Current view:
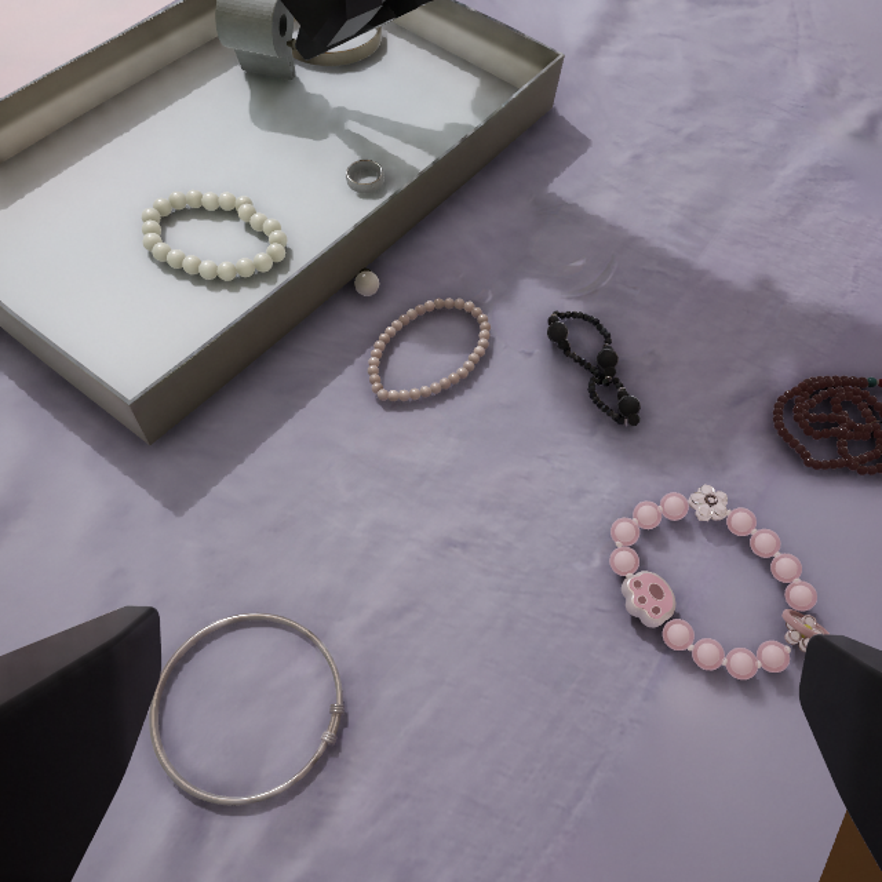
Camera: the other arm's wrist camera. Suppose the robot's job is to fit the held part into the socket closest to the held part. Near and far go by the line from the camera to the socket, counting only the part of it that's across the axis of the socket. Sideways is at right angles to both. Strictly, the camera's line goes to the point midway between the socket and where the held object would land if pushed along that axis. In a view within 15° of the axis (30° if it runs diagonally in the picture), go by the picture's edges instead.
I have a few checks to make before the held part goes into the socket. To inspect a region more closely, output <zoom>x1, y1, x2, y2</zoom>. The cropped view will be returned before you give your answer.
<zoom>190, 0, 330, 140</zoom>
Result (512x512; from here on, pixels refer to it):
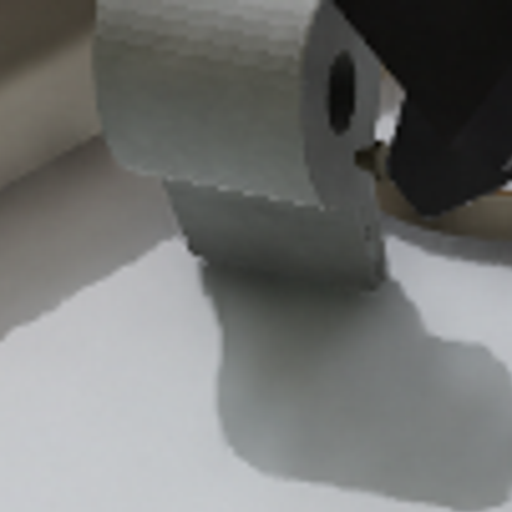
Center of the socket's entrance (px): [342, 93]
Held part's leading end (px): [355, 158]
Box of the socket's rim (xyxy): [327, 50, 356, 135]
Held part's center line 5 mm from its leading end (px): [384, 161]
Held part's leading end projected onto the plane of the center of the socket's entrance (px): [342, 156]
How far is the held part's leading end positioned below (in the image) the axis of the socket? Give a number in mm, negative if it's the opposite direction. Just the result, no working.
9
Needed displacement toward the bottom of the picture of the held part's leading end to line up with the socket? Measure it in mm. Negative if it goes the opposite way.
-9
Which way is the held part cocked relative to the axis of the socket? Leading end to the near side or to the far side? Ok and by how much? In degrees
Far side, 1°
